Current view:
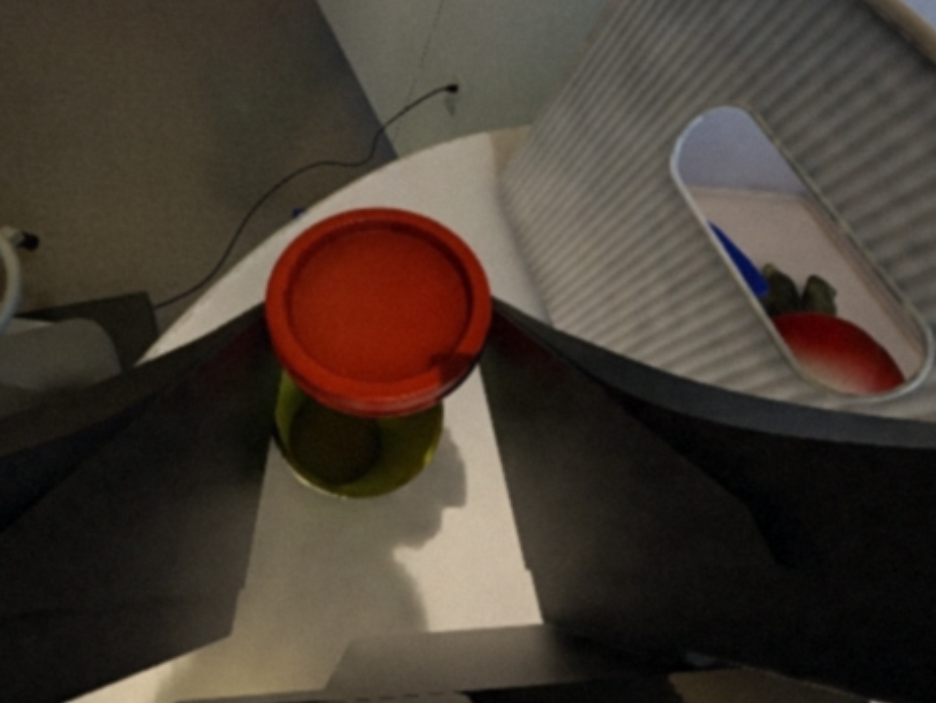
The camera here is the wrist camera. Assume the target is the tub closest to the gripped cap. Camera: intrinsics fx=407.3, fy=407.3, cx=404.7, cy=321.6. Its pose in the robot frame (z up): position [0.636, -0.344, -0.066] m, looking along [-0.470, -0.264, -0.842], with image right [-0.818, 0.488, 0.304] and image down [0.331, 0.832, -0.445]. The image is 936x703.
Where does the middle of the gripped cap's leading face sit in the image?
(380,309)

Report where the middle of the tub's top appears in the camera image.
(361,400)

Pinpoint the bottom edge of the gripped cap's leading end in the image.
(377,417)

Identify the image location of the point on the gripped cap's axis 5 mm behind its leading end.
(380,300)

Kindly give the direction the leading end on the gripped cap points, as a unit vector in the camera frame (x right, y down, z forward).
[-0.05, 0.47, 0.88]

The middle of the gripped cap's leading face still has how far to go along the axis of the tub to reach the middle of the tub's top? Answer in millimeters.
23.9 mm

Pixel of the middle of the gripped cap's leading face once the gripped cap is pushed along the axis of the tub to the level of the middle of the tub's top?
(361,344)

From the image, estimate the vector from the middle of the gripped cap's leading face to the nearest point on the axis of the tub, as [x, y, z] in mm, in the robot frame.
[8.6, 16.0, 0.0]

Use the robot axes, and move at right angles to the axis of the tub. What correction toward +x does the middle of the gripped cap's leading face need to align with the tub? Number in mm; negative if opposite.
+8.6

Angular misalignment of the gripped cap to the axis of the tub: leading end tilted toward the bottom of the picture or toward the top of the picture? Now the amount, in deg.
0 degrees

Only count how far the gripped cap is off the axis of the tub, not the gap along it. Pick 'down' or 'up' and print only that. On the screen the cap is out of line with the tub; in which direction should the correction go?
down

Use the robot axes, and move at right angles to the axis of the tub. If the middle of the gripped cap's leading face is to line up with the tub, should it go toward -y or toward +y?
+y

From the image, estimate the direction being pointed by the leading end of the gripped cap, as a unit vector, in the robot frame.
[-0.22, 0.13, -0.97]

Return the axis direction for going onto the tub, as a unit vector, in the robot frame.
[0.00, 0.00, -1.00]

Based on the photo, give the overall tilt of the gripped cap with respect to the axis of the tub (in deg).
15
